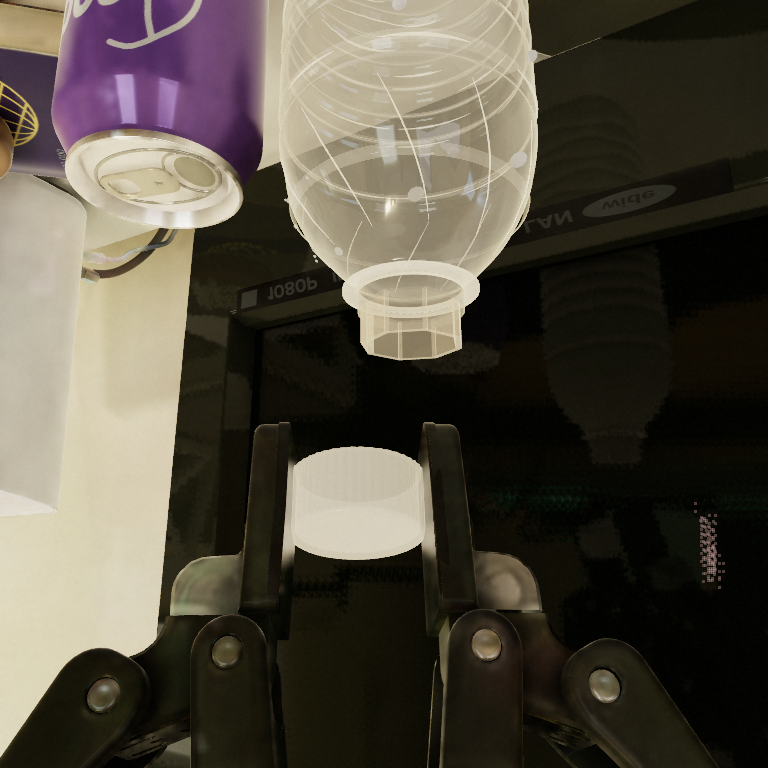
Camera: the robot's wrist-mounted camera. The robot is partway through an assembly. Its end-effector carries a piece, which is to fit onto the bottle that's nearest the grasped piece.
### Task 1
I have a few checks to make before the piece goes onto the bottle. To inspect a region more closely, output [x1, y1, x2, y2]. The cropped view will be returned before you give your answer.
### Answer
[170, 240, 520, 590]
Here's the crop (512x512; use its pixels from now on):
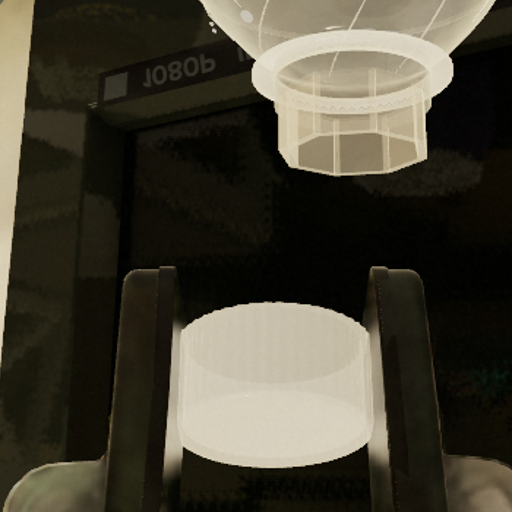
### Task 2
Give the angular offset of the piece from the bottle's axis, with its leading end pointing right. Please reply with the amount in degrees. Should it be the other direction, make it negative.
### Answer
-1
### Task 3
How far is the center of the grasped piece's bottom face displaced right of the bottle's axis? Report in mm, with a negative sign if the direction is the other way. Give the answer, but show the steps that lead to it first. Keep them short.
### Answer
Leading end at (274,348), bottle at (354,154)
Gap along the axis ≈ 30.1 mm
Pushed straight on, it lands at (274,154)
Its miss has a component of 80.2 px left
Scale that way ≈ 6.4 px/mm
Offset = 80.2 / 6.4 = 12.5 mm
Answer: -12.5
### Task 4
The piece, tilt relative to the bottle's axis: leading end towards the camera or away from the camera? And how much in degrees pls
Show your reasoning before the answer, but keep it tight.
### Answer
If it were straight, the piece would be seen about 84° from end-on
It's seen about 64° from end-on
Its rear end leans 84 - 64 = 20° towards the camera, so its leading end points away from the camera
Answer: 20° away
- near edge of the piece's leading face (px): (269,301)
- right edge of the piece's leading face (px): (373,346)
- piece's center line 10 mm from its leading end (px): (274,412)
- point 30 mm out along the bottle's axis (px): (359,347)
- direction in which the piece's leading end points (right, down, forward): [-0.02, -0.83, 0.56]
